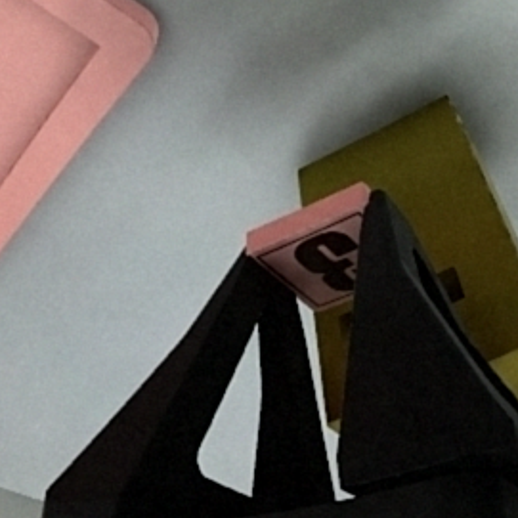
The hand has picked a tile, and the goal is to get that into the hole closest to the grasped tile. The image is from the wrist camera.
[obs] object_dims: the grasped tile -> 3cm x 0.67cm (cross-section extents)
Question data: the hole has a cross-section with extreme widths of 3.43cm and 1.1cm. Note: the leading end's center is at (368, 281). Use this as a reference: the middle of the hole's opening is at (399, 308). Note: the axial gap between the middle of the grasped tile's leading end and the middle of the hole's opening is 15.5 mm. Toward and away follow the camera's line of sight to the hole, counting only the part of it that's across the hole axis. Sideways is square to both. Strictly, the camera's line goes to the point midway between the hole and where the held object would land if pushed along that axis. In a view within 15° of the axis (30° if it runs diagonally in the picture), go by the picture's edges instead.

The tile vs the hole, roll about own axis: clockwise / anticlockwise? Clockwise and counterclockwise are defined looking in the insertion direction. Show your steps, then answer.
Across its leading end, its midline runs from (314, 302) to (423, 258)
Matched to the hole, that would run from (315, 305) to (423, 255)
So it's rolled about 4° clockwise
=> Clockwise
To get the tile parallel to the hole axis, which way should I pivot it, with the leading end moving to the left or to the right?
Left
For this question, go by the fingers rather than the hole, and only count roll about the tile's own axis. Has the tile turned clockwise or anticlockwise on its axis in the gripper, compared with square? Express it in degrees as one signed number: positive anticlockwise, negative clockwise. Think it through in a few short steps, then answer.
Across its leading end, its midline runs from (314, 302) to (423, 258)
Square in the fingers, that would run from (314, 301) to (424, 259)
So it's rolled about 1° anticlockwise
=> +1
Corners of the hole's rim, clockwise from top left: (338, 316), (454, 265), (465, 297), (342, 349)
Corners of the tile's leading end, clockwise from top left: (313, 291), (421, 247), (426, 270), (315, 313)
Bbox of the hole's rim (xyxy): [338, 265, 465, 349]
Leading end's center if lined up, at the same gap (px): (373, 278)
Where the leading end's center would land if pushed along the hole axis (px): (394, 311)
